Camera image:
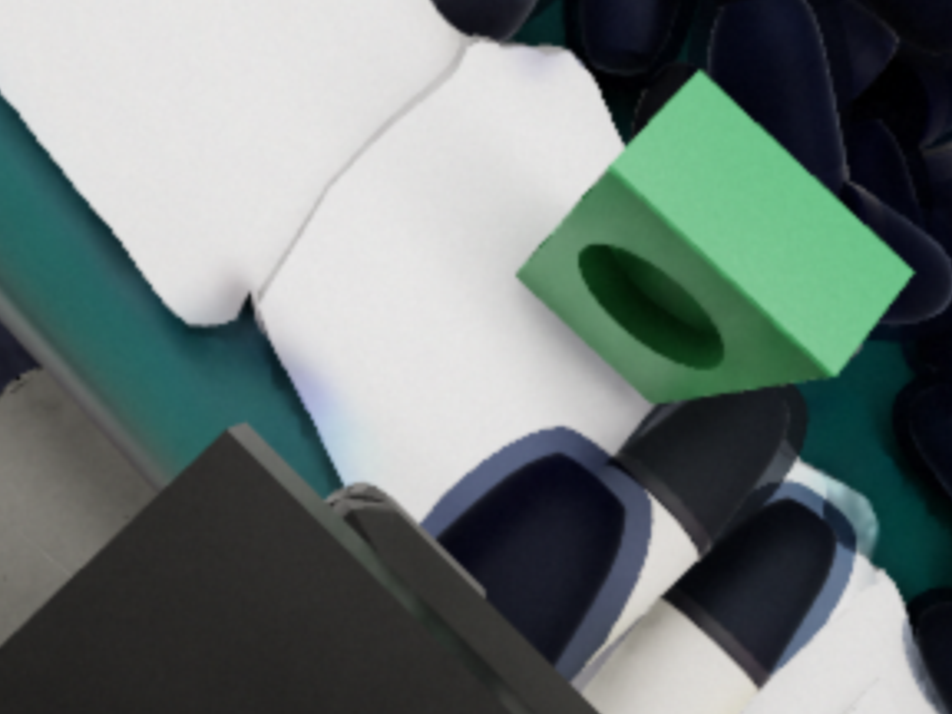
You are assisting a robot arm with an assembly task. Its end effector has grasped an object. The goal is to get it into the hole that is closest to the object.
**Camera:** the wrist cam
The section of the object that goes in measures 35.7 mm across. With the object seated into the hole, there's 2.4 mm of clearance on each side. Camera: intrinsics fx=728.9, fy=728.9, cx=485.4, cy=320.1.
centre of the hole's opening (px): [647, 308]
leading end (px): [606, 463]
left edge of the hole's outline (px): [579, 254]
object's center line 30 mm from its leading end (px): [511, 577]
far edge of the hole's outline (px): [629, 334]
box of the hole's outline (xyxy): [578, 243, 723, 369]
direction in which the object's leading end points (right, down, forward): [0.67, -0.70, 0.26]
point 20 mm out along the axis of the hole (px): [592, 371]
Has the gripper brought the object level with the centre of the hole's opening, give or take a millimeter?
no
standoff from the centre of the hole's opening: 34.8 mm
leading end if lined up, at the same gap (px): [550, 420]
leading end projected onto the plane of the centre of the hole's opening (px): [705, 343]
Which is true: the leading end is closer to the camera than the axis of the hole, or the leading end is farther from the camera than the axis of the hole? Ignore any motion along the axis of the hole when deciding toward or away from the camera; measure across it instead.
closer
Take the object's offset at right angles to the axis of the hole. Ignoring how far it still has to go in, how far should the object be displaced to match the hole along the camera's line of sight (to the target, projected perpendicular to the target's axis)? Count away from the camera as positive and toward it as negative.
+5.2 mm
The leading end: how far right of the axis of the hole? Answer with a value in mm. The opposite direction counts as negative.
14.7
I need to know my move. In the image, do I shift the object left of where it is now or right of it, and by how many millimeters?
Left of it, 14.7 mm
